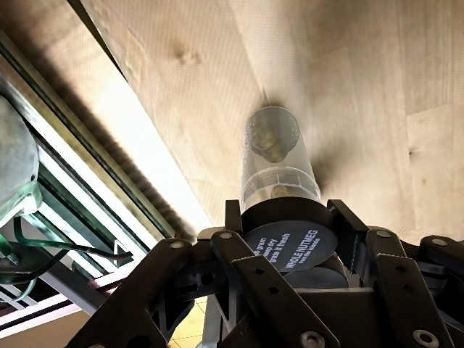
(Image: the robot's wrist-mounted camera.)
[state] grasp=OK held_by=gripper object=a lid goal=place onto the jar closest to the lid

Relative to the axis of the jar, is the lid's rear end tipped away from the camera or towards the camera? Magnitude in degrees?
Away, 12°
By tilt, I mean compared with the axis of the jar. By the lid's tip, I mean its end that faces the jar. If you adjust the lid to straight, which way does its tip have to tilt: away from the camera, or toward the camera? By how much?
Away from the camera, 12 degrees
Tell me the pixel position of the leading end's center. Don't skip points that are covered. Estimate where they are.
(283, 226)
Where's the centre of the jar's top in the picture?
(281, 215)
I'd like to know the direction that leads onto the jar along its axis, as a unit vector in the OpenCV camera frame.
[0.04, -0.57, 0.82]
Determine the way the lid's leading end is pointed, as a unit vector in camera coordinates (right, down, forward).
[0.00, -0.73, 0.69]
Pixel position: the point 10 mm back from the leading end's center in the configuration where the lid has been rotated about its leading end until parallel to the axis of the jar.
(285, 240)
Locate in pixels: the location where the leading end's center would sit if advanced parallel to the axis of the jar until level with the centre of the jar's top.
(282, 215)
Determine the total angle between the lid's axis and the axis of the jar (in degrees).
12°
